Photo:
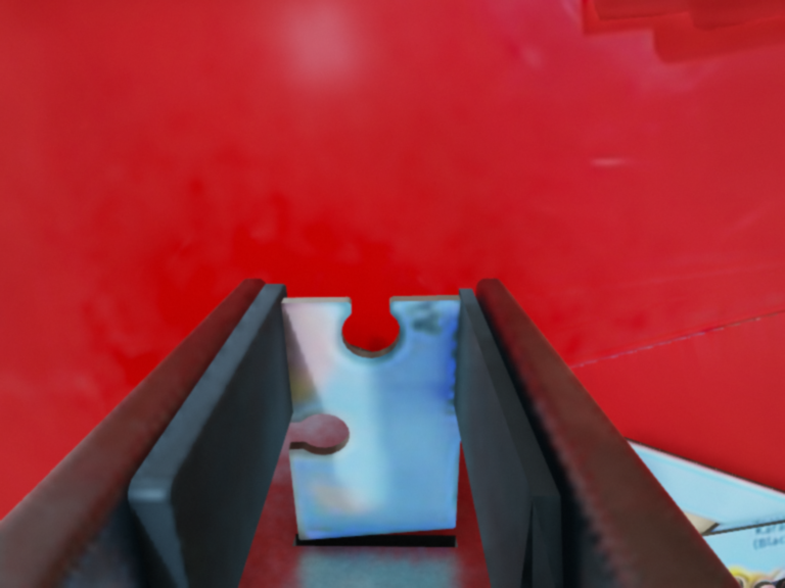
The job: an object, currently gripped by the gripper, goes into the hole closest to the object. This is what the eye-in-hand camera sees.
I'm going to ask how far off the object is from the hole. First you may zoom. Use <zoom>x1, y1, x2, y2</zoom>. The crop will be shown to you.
<zoom>170, 178, 580, 588</zoom>
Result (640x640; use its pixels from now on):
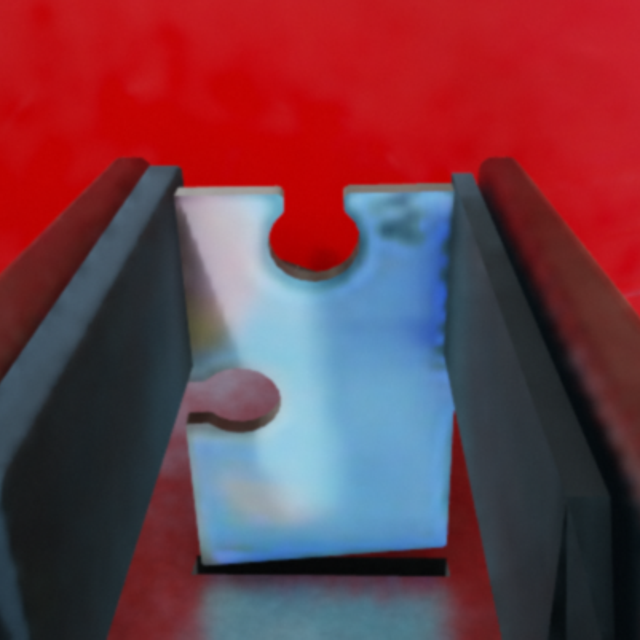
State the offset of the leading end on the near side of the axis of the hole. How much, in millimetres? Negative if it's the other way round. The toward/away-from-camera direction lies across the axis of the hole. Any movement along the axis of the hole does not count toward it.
+0.5
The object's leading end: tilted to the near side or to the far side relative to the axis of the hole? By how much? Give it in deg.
15° to the far side
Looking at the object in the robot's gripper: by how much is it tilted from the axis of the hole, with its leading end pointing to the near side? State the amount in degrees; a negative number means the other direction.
-15
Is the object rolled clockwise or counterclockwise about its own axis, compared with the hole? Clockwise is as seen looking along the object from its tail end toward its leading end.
counterclockwise
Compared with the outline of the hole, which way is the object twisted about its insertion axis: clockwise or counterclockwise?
It's twisted counterclockwise.
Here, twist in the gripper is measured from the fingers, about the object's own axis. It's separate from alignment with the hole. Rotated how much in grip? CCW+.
+3°
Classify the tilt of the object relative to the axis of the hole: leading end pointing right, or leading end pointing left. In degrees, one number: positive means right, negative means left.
+1
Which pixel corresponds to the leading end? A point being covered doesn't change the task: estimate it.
(322,554)
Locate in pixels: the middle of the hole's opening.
(321,565)
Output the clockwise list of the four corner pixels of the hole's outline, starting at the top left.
(196,555), (446,557), (450,576), (191,574)
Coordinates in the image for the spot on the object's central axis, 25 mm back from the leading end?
(322,395)
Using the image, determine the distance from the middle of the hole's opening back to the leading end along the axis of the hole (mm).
2.0
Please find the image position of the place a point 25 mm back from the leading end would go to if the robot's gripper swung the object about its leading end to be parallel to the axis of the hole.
(324,362)
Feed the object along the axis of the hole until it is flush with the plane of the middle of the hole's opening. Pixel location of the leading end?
(322,568)
